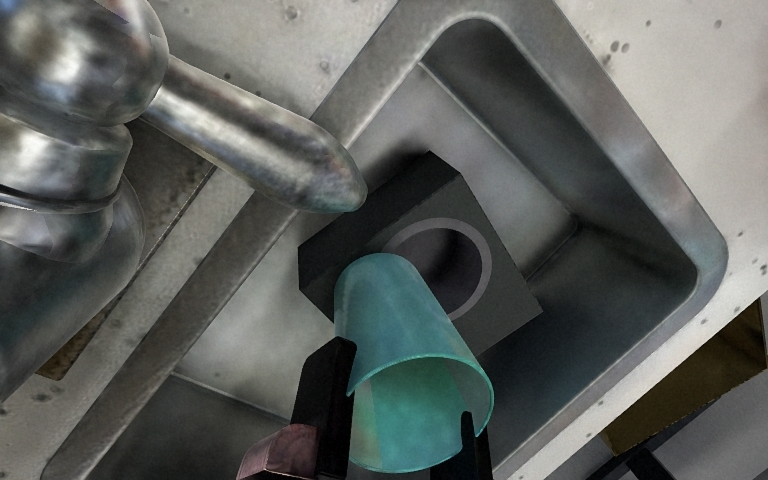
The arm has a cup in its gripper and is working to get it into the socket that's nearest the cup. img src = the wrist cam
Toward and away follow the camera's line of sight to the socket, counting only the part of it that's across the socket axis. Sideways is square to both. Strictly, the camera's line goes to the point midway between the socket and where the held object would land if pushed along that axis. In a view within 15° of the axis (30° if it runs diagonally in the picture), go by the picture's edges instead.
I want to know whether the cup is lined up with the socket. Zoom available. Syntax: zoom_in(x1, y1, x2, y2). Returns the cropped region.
zoom_in(160, 130, 510, 480)
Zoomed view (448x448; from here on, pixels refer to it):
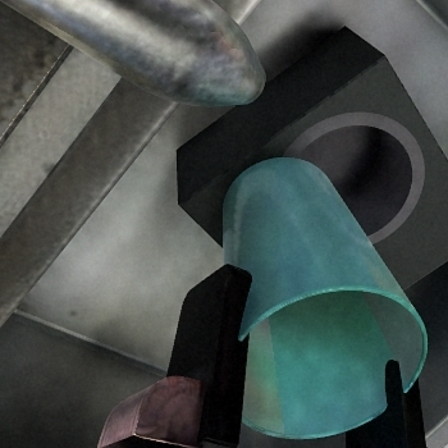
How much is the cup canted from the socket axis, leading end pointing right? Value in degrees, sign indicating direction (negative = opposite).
+1
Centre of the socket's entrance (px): (350, 187)
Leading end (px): (279, 206)
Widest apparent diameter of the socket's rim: 133 px
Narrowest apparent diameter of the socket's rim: 110 px
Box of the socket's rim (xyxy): [285, 125, 412, 242]
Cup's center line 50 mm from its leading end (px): (315, 315)
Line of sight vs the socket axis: 36 degrees
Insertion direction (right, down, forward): [-0.21, -0.42, 0.88]
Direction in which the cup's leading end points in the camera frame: [-0.19, -0.44, 0.88]
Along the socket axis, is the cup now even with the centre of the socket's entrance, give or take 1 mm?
Yes
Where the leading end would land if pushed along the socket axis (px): (279, 205)
